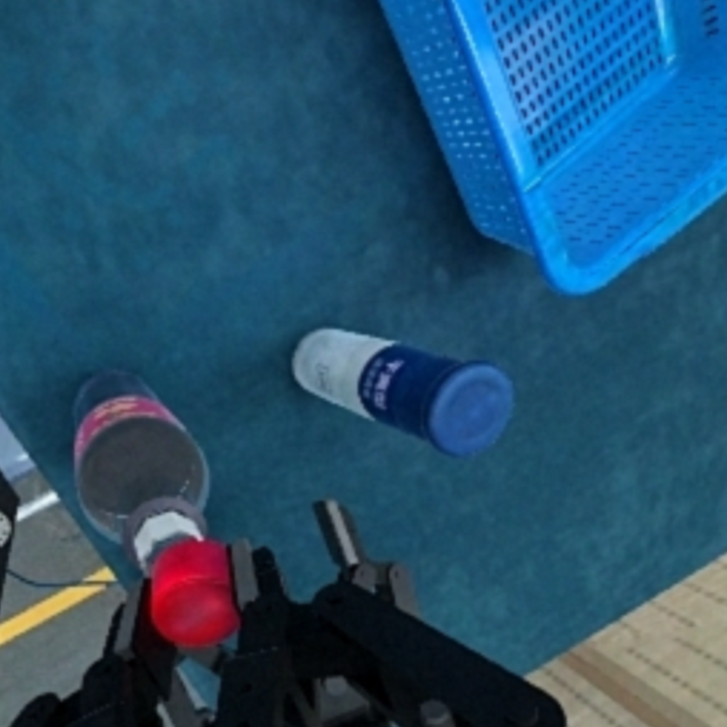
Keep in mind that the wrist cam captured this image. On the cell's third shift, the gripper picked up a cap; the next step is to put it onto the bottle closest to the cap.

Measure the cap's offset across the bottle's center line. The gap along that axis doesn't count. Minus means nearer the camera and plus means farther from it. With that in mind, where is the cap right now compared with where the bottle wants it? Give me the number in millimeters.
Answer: +4.2 mm
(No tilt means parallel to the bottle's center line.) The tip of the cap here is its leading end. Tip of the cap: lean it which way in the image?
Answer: Left
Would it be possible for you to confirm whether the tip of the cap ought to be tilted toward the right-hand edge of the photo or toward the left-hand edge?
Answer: It ought to be tilted toward the left-hand edge.
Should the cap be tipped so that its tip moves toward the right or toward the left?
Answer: Its tip should move toward the left.
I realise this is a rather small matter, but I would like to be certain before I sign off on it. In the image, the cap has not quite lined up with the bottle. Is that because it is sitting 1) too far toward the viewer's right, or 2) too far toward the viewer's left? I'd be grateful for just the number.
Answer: 1
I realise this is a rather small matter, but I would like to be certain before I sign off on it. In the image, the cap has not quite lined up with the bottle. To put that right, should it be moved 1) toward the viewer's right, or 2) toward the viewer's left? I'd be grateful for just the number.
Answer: 2
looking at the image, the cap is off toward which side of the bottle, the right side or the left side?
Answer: the right side
